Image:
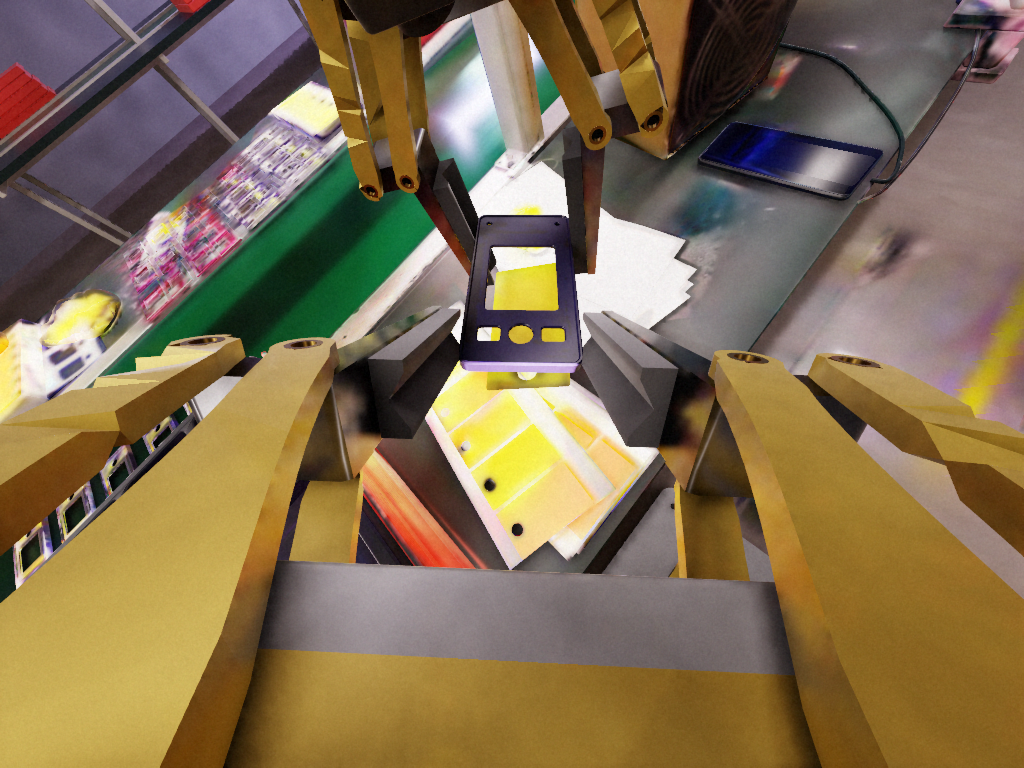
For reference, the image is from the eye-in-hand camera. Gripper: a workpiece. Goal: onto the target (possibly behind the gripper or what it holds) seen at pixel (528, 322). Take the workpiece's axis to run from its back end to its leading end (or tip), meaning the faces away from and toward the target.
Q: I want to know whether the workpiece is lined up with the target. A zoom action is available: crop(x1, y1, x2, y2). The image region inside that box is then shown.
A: crop(280, 70, 620, 410)
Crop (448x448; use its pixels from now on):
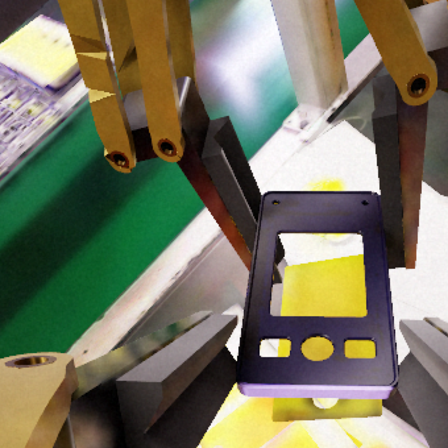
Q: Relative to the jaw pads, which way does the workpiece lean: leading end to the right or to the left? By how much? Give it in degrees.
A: right, 1°
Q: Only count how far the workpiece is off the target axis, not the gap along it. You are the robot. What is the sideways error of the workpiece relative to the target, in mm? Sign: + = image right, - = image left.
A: +3 mm
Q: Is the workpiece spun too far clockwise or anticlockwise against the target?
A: anticlockwise
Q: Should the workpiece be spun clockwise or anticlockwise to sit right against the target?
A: clockwise
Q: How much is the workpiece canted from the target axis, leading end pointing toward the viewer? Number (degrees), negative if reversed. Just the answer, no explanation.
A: 3
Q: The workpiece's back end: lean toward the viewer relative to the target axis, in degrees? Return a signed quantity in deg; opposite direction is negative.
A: -3
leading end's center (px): (318, 285)
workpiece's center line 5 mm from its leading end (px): (318, 275)
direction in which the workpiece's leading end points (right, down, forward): [0.01, 0.49, 0.87]
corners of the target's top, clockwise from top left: (284, 265), (380, 250), (382, 417), (269, 421)
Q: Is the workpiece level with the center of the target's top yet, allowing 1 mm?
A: no
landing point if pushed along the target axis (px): (330, 317)
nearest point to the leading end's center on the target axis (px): (315, 301)
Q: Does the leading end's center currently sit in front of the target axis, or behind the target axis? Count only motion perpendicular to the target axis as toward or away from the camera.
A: behind
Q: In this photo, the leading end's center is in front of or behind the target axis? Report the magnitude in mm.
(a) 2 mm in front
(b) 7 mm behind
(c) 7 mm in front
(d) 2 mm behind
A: b
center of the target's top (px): (327, 332)
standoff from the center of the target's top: 21 mm
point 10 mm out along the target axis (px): (322, 318)
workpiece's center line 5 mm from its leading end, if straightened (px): (315, 276)
